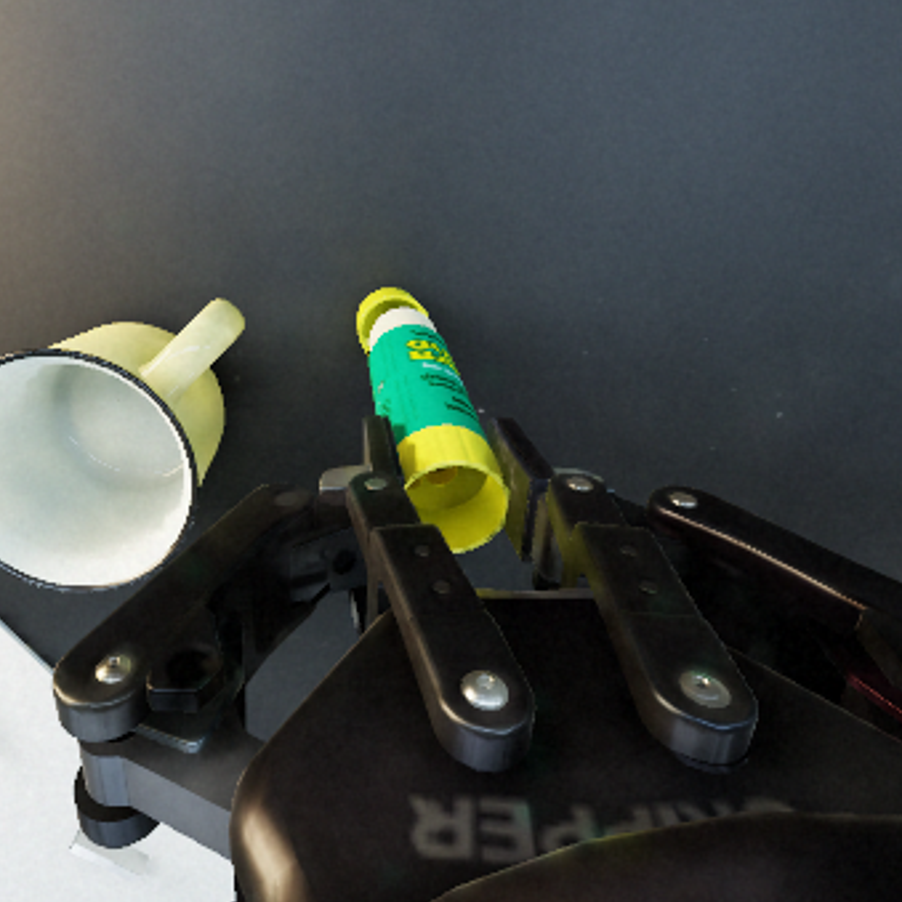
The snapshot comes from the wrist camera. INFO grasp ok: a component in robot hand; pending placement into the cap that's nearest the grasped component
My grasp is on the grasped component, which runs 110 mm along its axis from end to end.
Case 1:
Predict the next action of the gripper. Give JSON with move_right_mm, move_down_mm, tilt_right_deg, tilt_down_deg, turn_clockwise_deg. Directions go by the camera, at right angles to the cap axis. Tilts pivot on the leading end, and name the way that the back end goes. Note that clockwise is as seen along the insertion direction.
{"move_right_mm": -1.8, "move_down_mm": 0.0, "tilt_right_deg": -1, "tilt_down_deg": -12, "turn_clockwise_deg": 0}
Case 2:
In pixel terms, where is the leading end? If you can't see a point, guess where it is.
(401, 335)
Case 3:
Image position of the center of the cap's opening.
(394, 331)
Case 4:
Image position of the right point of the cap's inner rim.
(427, 331)
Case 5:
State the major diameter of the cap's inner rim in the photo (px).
65 px
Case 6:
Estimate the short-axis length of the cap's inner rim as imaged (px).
63 px
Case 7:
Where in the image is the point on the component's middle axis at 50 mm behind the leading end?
(418, 394)
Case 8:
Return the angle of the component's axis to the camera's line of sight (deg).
24.2°
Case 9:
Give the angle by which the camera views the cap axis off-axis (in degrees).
11.7°
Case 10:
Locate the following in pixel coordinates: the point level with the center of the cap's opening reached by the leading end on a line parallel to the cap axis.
(398, 331)
